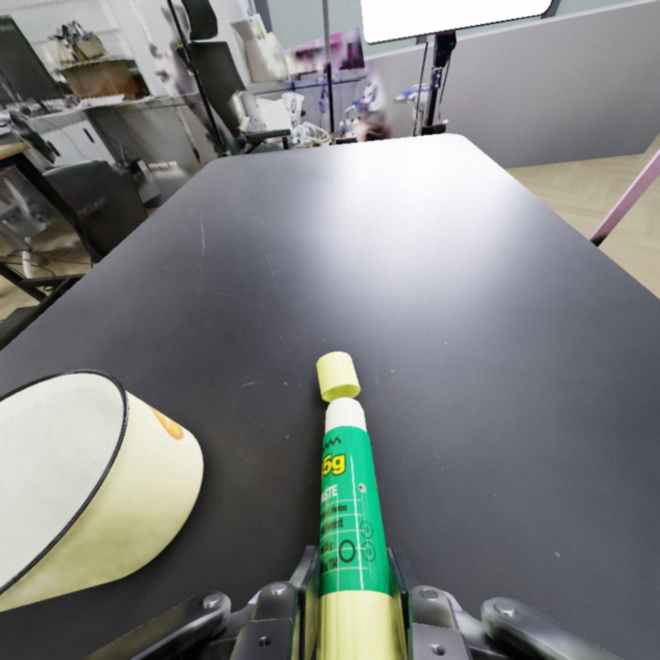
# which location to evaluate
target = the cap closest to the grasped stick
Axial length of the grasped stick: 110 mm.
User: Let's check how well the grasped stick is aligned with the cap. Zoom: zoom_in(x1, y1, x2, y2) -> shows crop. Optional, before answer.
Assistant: zoom_in(210, 320, 490, 600)
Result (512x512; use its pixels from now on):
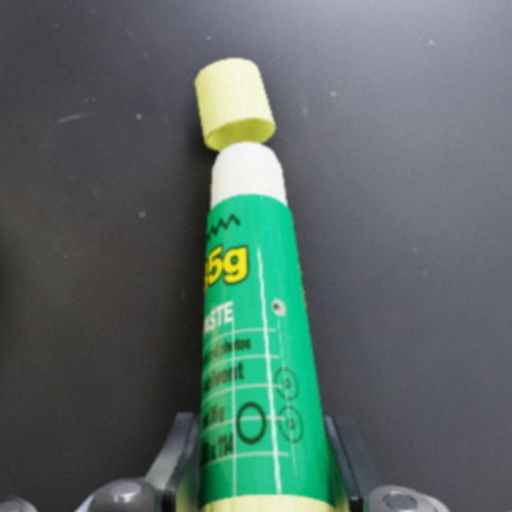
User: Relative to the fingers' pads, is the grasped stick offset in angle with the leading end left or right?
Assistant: Left
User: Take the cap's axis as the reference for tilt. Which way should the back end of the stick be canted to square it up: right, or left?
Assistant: It should be canted right.
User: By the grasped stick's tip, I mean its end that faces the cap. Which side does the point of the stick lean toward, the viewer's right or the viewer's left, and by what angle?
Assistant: The viewer's right, 8°
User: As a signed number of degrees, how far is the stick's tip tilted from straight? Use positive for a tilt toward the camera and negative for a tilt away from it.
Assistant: -20°
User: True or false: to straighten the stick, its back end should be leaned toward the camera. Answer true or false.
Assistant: false
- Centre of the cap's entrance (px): (240, 136)
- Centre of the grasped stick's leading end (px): (246, 163)
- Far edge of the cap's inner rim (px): (243, 149)
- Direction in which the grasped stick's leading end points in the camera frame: [0.00, -0.52, 0.86]
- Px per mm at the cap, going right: 2.4
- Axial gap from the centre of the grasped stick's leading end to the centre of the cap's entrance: 13 mm
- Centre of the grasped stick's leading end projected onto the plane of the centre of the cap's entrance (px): (239, 133)
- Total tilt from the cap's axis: 21°
